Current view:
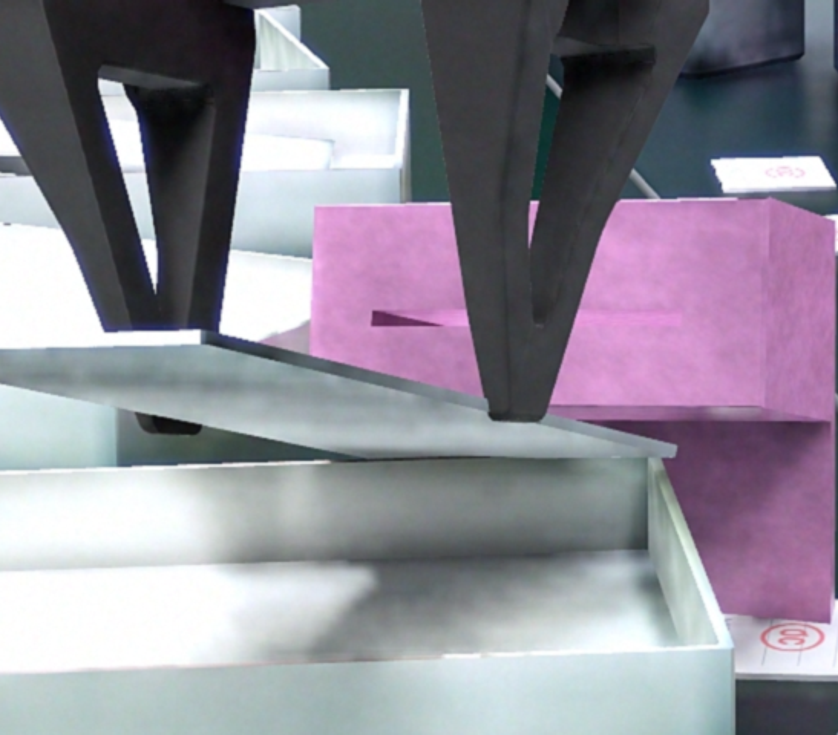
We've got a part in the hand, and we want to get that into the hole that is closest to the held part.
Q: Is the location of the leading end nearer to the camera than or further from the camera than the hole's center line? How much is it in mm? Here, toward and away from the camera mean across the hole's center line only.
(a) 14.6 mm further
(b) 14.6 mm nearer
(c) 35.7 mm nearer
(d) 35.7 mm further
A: b
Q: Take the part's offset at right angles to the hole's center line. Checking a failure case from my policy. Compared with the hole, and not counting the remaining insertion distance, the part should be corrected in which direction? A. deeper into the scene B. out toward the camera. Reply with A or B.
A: A
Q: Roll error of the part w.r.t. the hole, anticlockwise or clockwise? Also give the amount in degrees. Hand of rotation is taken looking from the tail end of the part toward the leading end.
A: 1 degree anticlockwise
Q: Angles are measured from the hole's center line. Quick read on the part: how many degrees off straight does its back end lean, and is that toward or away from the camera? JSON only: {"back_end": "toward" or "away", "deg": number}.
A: {"back_end": "away", "deg": 5}
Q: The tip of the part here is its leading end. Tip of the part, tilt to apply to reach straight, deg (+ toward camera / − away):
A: -5°
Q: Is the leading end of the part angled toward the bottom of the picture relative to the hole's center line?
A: Yes
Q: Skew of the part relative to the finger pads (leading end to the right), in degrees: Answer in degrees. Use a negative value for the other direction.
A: 0
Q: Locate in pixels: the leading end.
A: [522, 452]
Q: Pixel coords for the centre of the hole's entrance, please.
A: [523, 317]
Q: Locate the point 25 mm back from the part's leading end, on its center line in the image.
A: [457, 438]
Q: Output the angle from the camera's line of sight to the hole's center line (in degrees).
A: 23
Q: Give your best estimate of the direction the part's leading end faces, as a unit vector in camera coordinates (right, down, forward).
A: [0.46, 0.12, 0.88]
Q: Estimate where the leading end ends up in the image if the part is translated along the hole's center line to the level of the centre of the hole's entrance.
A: [573, 460]
